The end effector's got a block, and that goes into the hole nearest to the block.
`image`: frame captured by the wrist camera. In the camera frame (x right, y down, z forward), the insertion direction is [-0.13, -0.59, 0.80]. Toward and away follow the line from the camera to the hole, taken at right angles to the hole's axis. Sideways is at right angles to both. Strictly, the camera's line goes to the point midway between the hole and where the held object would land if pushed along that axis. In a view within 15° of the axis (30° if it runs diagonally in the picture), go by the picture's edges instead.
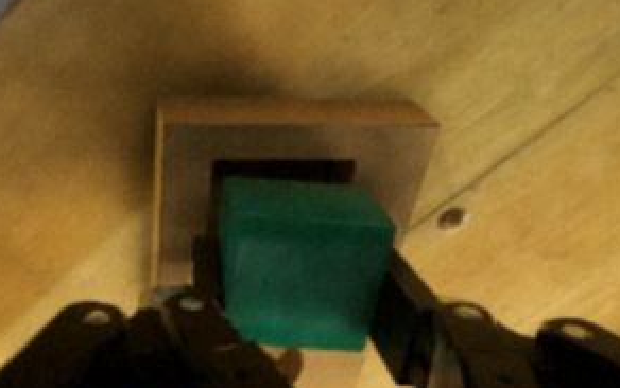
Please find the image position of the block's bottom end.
[285, 241]
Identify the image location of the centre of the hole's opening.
[275, 219]
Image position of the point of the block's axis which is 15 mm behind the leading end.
[294, 266]
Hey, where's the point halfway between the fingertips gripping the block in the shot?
[286, 268]
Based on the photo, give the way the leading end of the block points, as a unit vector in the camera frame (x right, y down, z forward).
[-0.03, -0.47, 0.88]
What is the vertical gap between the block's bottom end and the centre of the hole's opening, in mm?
10.8
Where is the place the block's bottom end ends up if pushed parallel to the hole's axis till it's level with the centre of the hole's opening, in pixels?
[276, 221]
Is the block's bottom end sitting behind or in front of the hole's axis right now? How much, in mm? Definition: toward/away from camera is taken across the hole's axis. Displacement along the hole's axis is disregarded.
0.6 mm behind
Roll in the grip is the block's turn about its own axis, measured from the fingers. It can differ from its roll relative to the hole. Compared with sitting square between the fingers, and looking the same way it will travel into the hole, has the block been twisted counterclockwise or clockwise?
clockwise
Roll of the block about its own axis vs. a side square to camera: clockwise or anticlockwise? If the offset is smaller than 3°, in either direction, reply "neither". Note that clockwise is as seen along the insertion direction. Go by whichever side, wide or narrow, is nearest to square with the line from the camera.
clockwise
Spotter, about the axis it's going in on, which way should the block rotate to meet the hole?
Counterclockwise
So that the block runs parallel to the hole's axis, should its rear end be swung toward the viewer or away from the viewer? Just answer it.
away
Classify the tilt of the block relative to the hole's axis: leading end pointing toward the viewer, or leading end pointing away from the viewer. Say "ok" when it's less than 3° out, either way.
away
